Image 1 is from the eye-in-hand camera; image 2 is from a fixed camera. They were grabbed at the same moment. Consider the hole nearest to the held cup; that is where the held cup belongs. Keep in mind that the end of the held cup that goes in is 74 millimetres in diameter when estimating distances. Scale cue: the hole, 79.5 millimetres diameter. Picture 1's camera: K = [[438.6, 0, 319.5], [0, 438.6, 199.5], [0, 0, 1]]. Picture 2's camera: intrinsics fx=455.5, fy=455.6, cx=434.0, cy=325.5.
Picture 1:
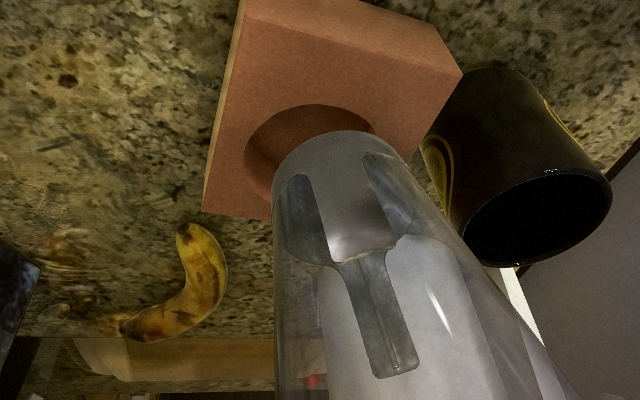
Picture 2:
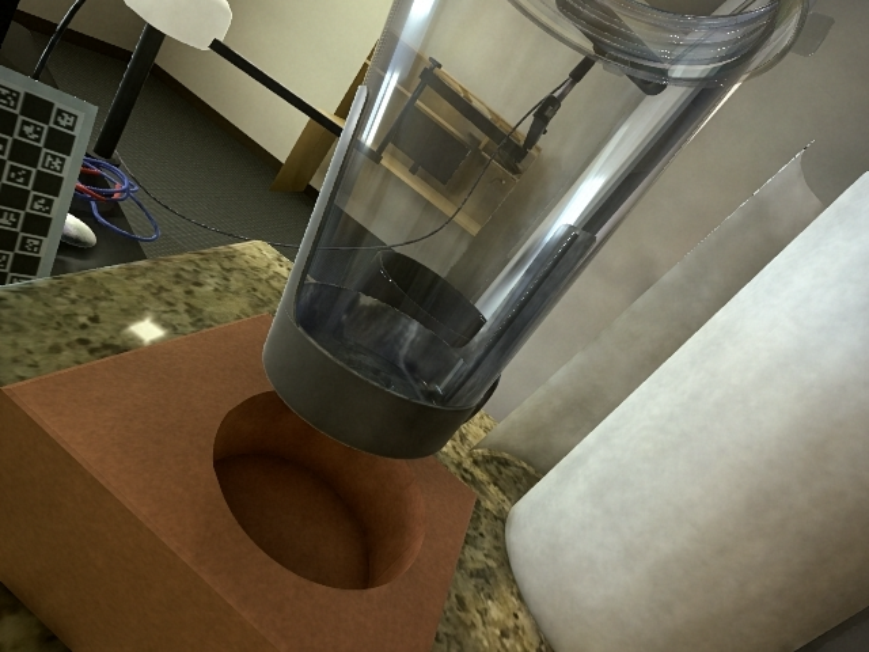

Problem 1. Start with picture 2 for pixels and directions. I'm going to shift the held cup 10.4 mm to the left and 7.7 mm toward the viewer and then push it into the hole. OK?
No. That move goes the wrong way. Swing the held cup's tail end 8° to the right and 3° toward the viewer, pivoting on its leading end. Move the held cup 10.4 mm to the right and 7.7 mm toward the viewer. Then slide it straight in.
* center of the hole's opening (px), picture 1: (313, 164)
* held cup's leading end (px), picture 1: (337, 186)
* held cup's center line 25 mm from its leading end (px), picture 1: (348, 218)
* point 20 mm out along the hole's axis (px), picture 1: (316, 189)
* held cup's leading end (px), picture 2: (358, 392)
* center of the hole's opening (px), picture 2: (331, 473)
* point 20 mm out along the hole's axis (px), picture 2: (363, 435)
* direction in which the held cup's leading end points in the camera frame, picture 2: [-0.50, 0.83, 0.26]
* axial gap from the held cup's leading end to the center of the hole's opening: 27.0 mm
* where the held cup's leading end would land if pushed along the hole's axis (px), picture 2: (318, 443)
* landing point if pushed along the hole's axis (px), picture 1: (331, 151)
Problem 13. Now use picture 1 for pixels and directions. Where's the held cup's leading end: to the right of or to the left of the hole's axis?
right
